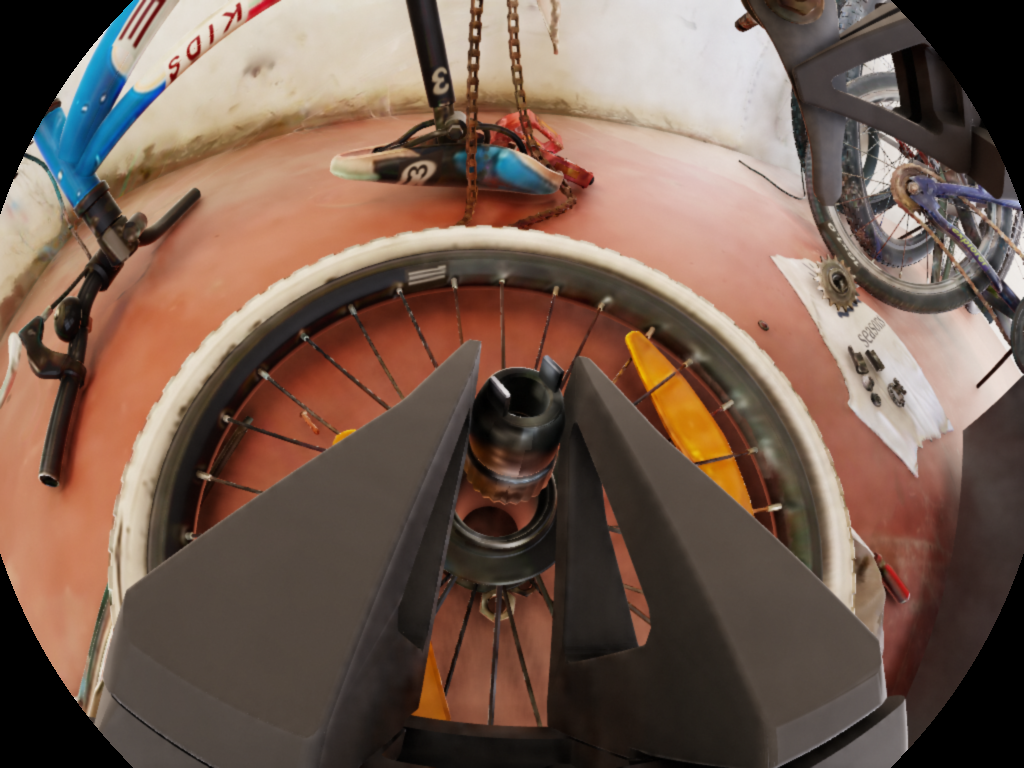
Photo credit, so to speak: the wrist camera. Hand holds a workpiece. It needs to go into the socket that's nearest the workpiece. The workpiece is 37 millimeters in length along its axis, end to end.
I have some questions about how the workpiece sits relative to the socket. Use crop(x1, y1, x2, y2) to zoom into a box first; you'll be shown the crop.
crop(390, 330, 670, 610)
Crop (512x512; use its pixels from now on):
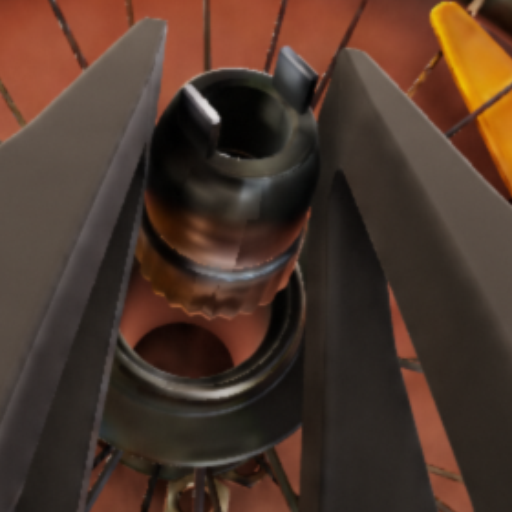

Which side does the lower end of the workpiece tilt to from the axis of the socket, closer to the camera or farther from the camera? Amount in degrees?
8° closer

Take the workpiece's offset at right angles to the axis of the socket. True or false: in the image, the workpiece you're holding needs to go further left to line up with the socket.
True

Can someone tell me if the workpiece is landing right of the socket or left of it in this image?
It's landing right of it.
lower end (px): (213, 255)
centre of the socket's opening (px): (195, 290)
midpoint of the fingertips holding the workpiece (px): (246, 72)
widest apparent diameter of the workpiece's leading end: 152 px
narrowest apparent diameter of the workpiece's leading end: 129 px
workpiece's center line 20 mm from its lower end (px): (231, 175)
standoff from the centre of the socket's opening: 17 mm
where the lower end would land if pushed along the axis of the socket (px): (205, 292)
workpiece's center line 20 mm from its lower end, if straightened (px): (226, 193)
